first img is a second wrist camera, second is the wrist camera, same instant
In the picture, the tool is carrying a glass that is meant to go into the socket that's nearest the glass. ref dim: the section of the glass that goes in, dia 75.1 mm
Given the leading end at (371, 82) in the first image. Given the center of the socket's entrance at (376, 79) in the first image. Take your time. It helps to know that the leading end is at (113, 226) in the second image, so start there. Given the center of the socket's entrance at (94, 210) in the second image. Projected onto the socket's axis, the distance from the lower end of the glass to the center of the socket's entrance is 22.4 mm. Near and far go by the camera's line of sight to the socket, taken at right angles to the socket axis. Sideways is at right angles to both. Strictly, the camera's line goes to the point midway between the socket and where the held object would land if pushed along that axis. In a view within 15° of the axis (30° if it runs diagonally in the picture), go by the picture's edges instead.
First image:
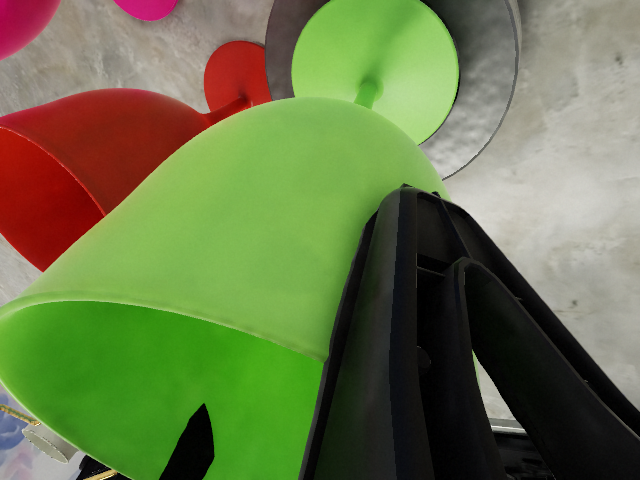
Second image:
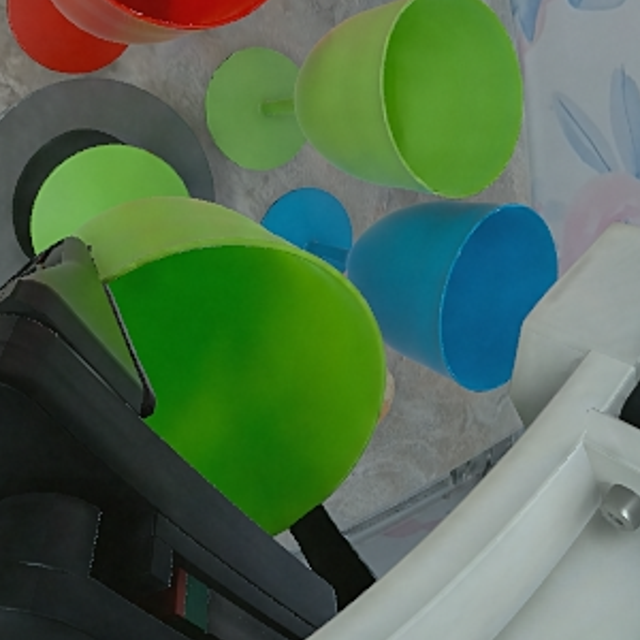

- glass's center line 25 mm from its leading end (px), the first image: (362, 105)
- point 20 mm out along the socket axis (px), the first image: (364, 90)
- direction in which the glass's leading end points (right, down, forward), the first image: [0.24, -0.66, 0.72]
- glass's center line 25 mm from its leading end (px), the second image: (120, 241)
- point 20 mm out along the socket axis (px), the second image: (104, 214)
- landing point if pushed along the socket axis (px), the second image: (101, 220)
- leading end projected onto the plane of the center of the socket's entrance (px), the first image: (385, 69)
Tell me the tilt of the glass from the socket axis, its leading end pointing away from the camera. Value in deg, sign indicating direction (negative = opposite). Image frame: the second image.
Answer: 4
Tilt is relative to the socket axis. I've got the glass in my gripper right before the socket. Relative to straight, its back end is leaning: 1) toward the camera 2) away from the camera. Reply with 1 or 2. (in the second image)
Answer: 1
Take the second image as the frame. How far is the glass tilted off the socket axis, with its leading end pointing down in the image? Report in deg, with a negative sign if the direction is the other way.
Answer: -10
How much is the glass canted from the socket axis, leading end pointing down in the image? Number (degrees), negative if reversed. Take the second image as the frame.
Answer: -10
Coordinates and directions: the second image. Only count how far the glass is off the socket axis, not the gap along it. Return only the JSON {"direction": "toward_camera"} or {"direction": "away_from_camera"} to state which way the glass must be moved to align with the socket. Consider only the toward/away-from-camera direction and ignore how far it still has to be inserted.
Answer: {"direction": "toward_camera"}
